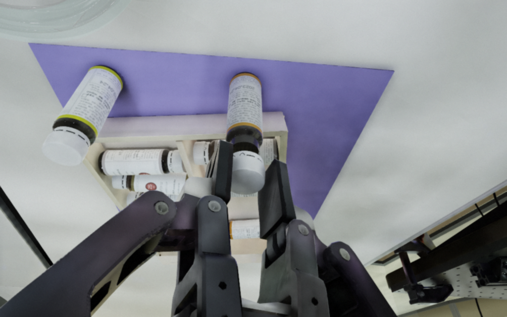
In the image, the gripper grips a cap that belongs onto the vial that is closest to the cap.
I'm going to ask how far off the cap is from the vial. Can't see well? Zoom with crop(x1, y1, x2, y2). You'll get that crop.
crop(180, 90, 280, 190)
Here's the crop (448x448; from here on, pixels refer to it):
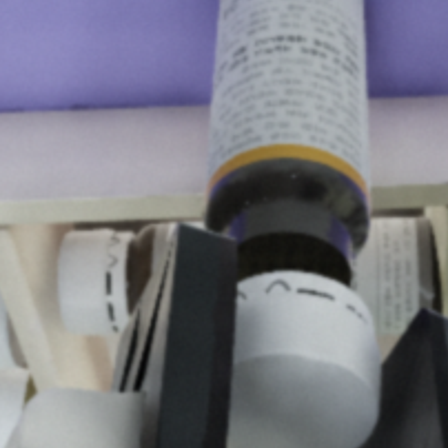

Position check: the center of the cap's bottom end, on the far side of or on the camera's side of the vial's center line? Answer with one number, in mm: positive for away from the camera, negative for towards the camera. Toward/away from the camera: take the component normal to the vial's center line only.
-9.7

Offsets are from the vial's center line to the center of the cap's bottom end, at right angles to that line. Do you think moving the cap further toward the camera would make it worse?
Yes

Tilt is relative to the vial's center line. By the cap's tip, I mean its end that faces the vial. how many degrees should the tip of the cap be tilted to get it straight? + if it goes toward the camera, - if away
+4.2°

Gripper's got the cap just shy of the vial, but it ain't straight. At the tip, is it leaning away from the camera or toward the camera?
Away

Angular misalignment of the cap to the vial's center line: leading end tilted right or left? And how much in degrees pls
right, 0.5°

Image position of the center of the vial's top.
(285, 277)

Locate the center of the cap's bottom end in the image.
(290, 330)

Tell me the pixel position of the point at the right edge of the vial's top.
(352, 278)

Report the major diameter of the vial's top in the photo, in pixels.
132 px

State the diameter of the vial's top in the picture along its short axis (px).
87 px

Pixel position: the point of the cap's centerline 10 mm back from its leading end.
(288, 392)

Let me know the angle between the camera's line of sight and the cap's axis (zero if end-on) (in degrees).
46.8°

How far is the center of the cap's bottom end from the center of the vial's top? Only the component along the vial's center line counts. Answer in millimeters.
17.3 mm

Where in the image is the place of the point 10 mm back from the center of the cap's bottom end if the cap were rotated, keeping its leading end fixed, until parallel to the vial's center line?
(289, 396)

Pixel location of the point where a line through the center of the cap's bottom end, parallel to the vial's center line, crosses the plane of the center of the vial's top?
(291, 228)
